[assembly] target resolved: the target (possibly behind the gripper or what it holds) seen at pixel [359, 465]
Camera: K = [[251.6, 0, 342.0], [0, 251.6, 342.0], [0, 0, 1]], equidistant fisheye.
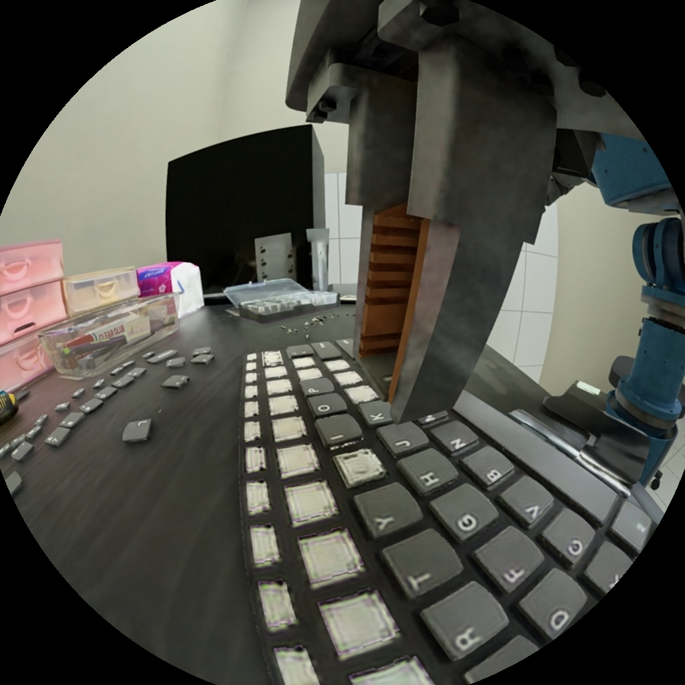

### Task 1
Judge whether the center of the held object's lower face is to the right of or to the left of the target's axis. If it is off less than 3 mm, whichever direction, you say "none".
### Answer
Right

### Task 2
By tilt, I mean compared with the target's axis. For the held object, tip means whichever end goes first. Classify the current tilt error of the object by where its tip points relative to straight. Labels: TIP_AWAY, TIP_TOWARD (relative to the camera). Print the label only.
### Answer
TIP_AWAY

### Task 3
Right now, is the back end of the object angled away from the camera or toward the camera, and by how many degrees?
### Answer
Toward the camera, 13 degrees

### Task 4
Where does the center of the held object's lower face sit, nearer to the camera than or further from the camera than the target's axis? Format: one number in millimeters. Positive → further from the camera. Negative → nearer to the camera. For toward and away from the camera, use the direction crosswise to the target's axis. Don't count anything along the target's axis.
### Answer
-1

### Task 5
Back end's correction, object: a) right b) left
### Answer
b
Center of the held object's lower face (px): (397,375)
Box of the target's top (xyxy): [332, 447, 388, 486]
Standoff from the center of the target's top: 33 mm
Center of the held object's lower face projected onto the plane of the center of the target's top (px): (388,467)
